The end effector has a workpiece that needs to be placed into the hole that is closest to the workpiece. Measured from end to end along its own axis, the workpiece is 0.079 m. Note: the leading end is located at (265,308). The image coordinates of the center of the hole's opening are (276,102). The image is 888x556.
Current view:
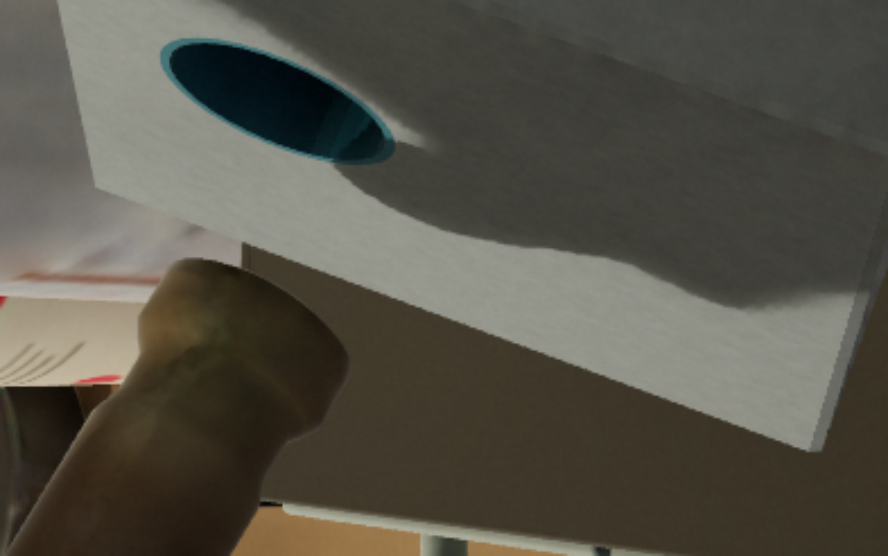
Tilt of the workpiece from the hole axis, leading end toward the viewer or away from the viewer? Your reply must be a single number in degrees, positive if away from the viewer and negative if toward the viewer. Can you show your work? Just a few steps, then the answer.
Leading end at (265,308)
10 mm back along its center line: (195,435)
If it were straight, that would be at (208,446)
The difference has a component of 3.7 px toward the viewer
At about 3.64 px/mm, that's 3.7 / 3.64 = 1.0 mm
Its tail end leans asin(1.0 / 10) = 6° that way, so its leading end points away from the viewer
=> 6
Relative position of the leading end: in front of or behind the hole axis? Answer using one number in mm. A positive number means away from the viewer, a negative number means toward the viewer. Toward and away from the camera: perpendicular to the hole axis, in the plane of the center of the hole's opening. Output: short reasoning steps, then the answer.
Leading end at (265,308), hole at (276,102)
Gap along the axis ≈ 10.9 mm
Pushed straight in, it lands at (326,161)
Its miss has a component of 35.3 px away from the viewer
Scale that way ≈ 4.62 px/mm
Offset = 35.3 / 4.62 = 7.6 mm
=> 7.6
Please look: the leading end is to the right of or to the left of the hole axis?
right
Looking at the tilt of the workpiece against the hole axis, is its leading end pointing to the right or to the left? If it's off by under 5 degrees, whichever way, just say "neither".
right
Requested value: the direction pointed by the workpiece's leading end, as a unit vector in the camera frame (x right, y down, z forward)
[0.45, -0.77, 0.45]
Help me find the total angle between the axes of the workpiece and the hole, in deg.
9 degrees
